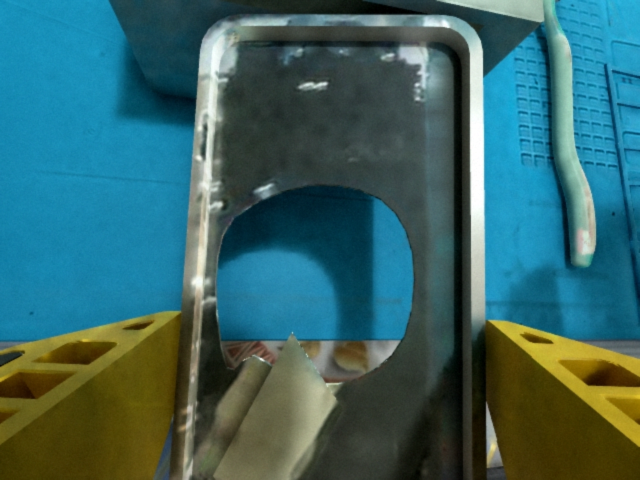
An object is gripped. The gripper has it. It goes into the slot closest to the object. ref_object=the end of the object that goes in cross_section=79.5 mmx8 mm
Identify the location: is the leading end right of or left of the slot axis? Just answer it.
left
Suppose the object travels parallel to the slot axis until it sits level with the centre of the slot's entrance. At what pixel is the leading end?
[340, 12]
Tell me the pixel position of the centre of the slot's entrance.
[352, 12]
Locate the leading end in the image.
[339, 24]
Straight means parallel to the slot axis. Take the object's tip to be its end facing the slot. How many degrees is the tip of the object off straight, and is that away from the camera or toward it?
4.1°, toward the camera
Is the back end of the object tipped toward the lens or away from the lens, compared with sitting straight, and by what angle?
Away from the lens, 4.1°
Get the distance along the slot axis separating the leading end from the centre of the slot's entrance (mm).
4.2 mm
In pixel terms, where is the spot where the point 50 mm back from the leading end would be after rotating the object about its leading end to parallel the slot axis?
[335, 186]
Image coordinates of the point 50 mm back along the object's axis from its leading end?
[334, 190]
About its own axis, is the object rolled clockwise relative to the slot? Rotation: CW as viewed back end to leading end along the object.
no
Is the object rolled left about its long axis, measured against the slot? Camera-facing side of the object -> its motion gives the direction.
yes
